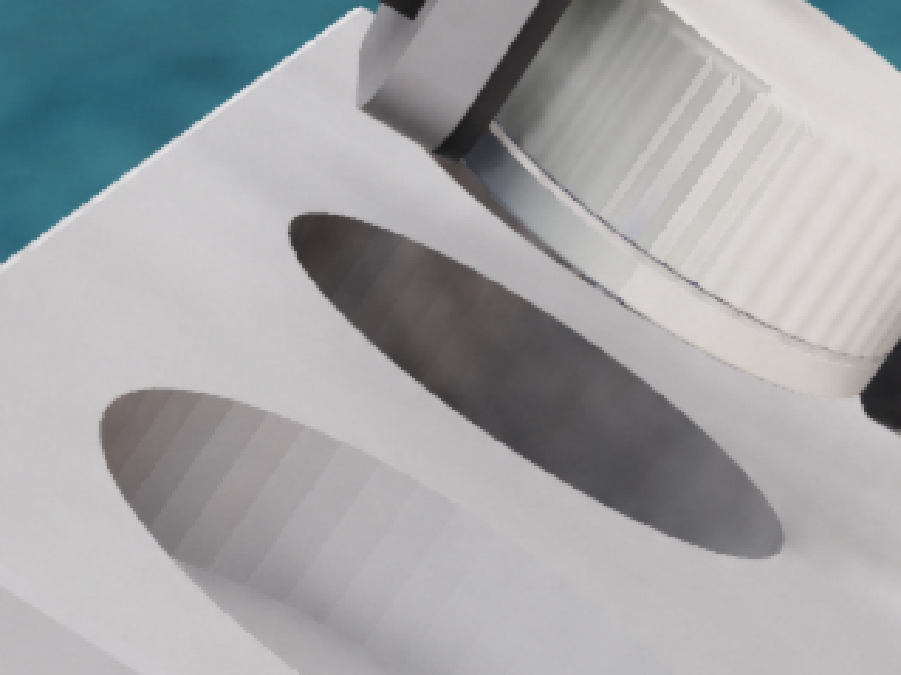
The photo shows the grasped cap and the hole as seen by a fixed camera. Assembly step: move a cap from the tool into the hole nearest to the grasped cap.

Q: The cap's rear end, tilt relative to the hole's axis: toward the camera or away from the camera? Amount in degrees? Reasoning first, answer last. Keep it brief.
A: If it were straight, the cap would be seen about 80° from end-on
It's seen about 76° from end-on
Its rear end leans 80 - 76 = 4° toward the camera, so its leading end points away from the camera
=> Toward, 4°
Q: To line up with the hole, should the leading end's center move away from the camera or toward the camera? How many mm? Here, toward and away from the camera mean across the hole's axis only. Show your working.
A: Leading end at (655, 246), hole at (541, 382)
Gap along the axis ≈ 12.3 mm
Pushed straight in, it lands at (549, 400)
Its miss has a component of 10.9 px toward the camera
Scale that way ≈ 3.51 px/mm
Offset = 10.9 / 3.51 = 3.1 mm
=> Away, 3.1 mm
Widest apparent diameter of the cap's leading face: 508 px
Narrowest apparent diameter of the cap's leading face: 124 px
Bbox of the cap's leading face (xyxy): [440, 97, 863, 402]
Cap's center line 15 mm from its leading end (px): (786, 58)
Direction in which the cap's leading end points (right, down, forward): [-0.57, 0.80, 0.18]
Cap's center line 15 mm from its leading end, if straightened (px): (785, 56)
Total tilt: 4°
